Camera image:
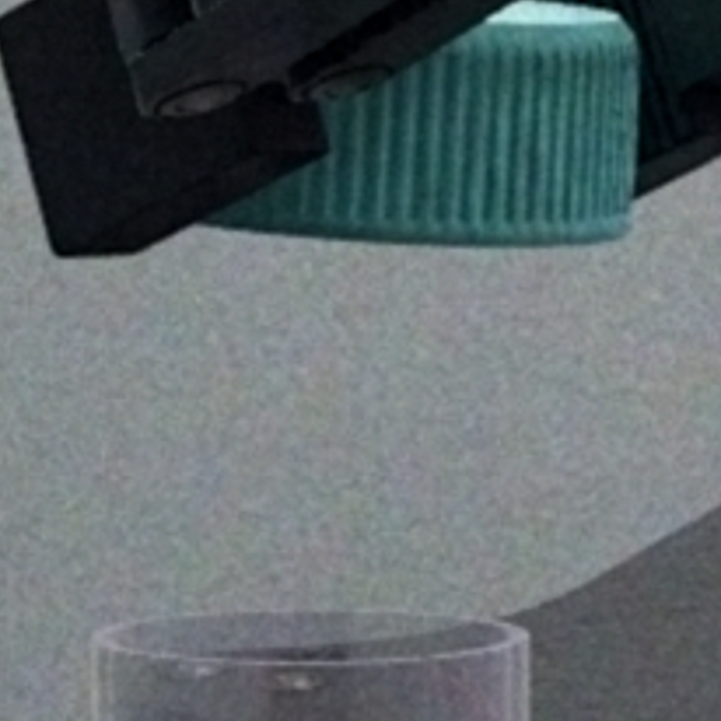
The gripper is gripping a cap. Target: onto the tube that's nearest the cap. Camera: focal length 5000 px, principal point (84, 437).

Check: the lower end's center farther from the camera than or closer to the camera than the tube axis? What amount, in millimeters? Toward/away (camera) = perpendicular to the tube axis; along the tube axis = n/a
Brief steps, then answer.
Lower end at (365, 215), tube at (309, 633)
Gap along the axis ≈ 26.5 mm
Pushed straight on, it lands at (367, 623)
Its miss has a component of 9.7 px farther from the camera
Scale that way ≈ 1.81 px/mm
Offset = 9.7 / 1.81 = 5.4 mm
Answer: 5.4 mm farther
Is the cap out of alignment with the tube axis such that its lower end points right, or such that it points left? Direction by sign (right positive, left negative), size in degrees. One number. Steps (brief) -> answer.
Lower end at (365, 215)
10 mm back along its center line: (376, 61)
If it were straight, that would be at (365, 60)
The difference has a component of 11.0 px right
At about 15.56 px/mm, that's 11.0 / 15.56 = 0.7 mm
Its top leans asin(0.7 / 10) = 4° that way, so its lower end points left
Answer: -4
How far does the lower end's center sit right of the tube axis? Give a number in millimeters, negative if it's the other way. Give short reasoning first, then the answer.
Lower end at (365, 215), tube at (309, 633)
Gap along the axis ≈ 26.5 mm
Pushed straight on, it lands at (367, 623)
Its miss has a component of 58.1 px right
Scale that way ≈ 15.52 px/mm
Offset = 58.1 / 15.52 = 3.7 mm
Answer: +3.7
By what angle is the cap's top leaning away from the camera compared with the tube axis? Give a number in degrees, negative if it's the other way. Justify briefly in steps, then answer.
If it were straight, the cap would be seen about 88° from end-on
It's seen about 84° from end-on
Its top leans 88 - 84 = 4° closer to the camera, so its lower end points farther from the camera
Answer: -4
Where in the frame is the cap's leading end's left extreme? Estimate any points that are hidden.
(102, 198)
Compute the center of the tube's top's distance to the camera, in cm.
32.1 cm
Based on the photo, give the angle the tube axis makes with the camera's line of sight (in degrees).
83
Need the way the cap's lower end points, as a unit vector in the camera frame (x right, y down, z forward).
[-0.06, 0.99, 0.15]
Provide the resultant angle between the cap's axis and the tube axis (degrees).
6
